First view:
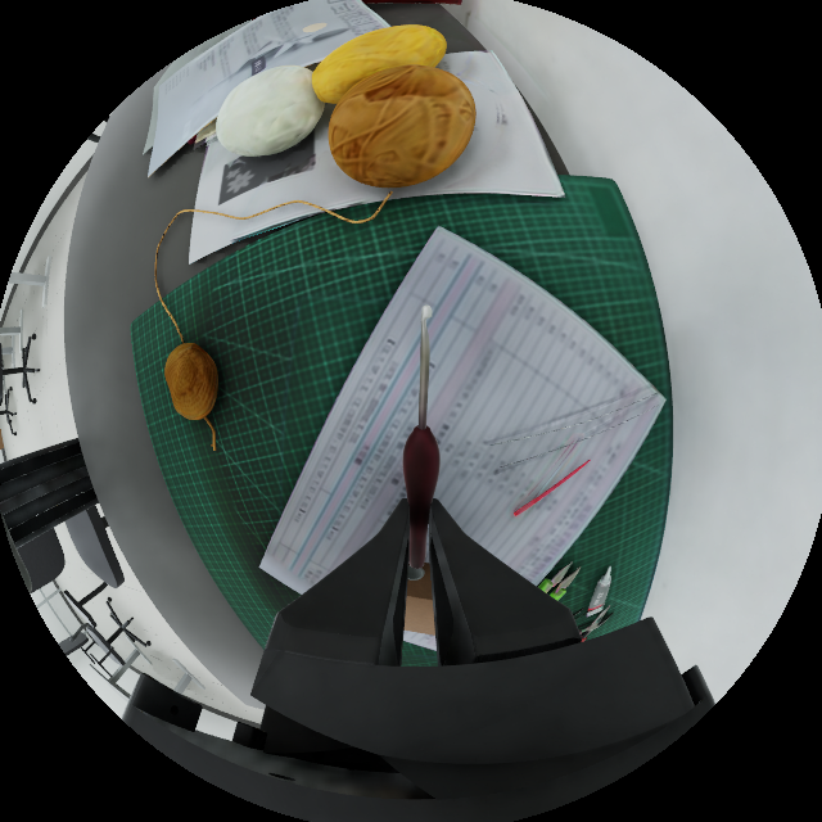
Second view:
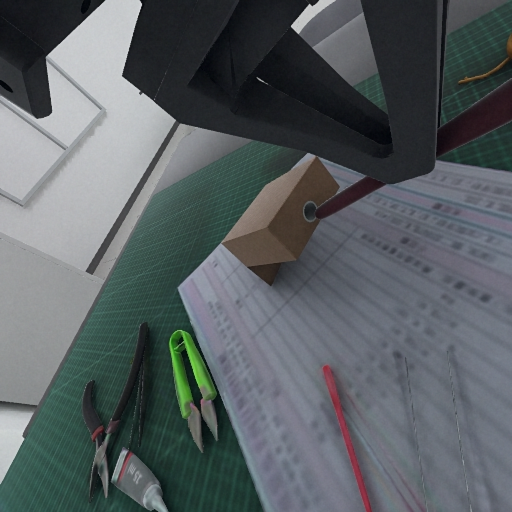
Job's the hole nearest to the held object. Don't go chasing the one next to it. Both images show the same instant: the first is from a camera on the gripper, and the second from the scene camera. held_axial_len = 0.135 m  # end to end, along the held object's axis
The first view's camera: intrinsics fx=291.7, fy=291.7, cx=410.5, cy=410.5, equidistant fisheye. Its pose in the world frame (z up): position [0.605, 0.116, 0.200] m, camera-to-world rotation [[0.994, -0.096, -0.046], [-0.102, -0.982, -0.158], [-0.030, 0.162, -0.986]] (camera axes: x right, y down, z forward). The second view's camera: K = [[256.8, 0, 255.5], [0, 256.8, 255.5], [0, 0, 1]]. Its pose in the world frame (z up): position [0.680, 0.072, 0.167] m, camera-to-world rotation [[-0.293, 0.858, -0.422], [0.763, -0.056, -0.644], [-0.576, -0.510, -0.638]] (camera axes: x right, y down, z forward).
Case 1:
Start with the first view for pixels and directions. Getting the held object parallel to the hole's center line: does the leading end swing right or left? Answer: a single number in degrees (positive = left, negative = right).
0
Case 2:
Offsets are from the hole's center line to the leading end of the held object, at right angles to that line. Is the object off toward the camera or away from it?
away
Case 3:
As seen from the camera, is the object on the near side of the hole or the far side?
far
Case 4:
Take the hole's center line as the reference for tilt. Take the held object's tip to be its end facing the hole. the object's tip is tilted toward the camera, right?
no
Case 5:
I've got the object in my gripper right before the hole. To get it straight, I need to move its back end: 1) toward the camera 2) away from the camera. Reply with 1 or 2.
2
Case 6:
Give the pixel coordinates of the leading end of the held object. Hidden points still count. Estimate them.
(416, 565)
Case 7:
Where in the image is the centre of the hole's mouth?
(412, 572)
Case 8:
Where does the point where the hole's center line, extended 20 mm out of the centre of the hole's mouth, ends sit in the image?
(413, 551)
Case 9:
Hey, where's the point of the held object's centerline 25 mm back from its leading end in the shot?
(417, 546)
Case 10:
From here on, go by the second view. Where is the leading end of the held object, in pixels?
(317, 214)
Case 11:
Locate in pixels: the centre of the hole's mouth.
(310, 211)
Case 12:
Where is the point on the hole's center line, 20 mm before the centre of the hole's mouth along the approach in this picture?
(340, 201)
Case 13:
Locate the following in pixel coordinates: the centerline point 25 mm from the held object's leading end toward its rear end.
(350, 195)
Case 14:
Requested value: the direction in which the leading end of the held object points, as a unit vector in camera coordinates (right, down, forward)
[-0.36, 0.20, 0.91]
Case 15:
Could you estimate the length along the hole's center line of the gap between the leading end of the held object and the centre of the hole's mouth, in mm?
4 mm
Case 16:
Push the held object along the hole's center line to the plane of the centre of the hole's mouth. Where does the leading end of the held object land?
(312, 216)
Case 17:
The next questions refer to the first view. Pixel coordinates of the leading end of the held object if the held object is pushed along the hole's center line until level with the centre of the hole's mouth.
(416, 569)
